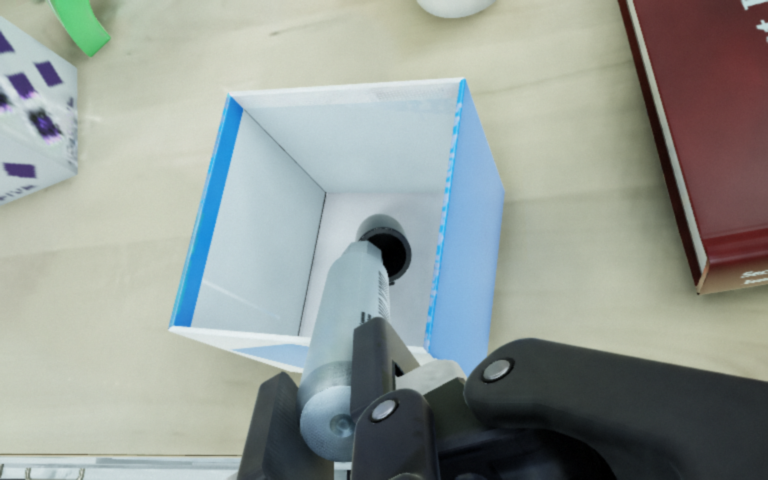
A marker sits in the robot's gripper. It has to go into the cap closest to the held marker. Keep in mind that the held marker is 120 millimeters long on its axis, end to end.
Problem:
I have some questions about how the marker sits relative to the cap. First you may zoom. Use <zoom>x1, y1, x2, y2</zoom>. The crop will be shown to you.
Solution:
<zoom>300, 220, 440, 360</zoom>
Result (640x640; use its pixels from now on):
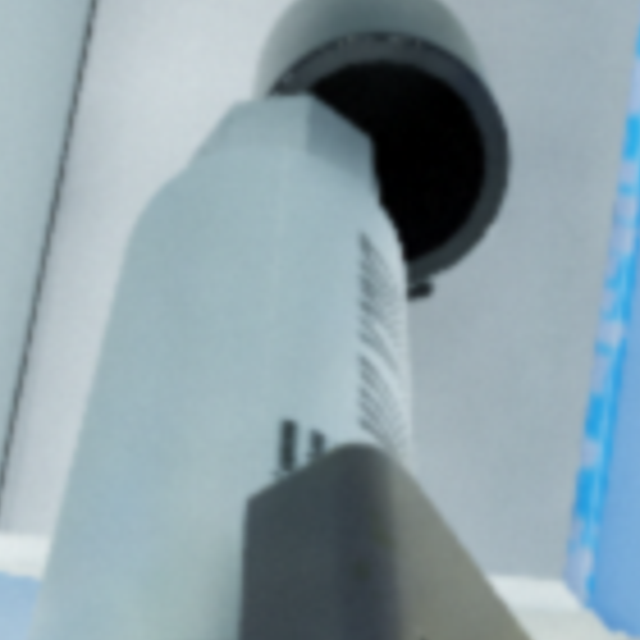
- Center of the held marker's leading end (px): (284, 186)
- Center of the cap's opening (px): (379, 164)
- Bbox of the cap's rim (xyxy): [273, 60, 484, 265]
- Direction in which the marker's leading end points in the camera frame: [0.00, -0.26, 0.97]
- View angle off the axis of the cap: 14 degrees
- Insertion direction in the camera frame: [-0.04, -0.22, 0.98]
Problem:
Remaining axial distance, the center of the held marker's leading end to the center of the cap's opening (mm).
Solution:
Unclear when looking along the axis: roughly 0 to 21 mm. A side view would help.
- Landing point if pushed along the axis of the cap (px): (284, 177)
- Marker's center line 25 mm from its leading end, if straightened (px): (285, 270)
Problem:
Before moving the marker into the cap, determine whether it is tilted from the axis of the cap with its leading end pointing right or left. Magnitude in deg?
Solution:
2 degrees right
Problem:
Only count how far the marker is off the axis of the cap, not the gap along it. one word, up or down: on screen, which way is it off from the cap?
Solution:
down
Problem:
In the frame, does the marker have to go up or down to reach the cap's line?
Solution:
It has to go up in the frame.
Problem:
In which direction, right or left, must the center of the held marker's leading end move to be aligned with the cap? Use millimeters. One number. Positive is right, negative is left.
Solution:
8.0
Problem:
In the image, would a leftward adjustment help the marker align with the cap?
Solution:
No
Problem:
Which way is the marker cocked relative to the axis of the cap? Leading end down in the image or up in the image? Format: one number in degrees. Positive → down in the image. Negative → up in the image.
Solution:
-2
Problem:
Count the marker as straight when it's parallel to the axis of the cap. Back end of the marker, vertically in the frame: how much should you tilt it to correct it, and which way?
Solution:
2°, up
